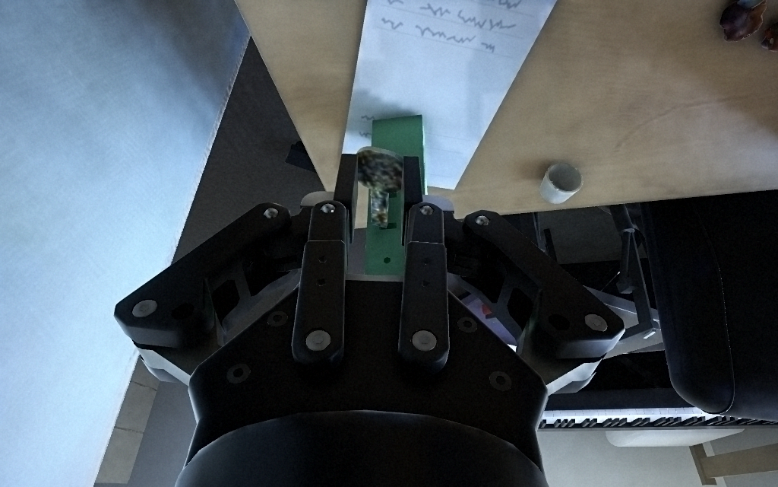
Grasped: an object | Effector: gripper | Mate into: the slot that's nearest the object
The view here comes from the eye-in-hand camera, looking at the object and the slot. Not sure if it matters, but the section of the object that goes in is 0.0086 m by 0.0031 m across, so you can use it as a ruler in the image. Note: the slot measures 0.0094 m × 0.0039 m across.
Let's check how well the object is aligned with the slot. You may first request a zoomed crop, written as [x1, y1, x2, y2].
[330, 160, 430, 260]
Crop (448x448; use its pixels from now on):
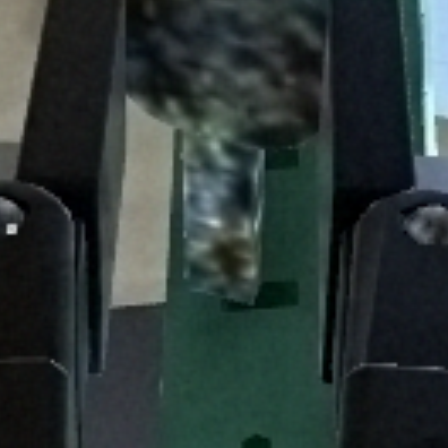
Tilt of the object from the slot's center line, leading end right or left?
Left
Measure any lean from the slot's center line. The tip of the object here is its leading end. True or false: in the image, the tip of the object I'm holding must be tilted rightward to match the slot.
True
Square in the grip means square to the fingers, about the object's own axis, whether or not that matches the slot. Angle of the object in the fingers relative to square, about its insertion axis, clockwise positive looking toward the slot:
+14.5°
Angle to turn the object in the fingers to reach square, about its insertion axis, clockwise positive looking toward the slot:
-14.5°
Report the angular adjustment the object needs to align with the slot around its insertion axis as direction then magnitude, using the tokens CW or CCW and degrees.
CCW 14.7
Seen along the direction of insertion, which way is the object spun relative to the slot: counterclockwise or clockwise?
It's spun clockwise.
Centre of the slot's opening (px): (258, 295)
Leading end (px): (222, 287)
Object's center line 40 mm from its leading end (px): (226, 57)
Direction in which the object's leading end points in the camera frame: [-0.03, 0.54, 0.84]
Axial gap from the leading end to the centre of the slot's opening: 3 mm
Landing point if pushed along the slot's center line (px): (226, 299)
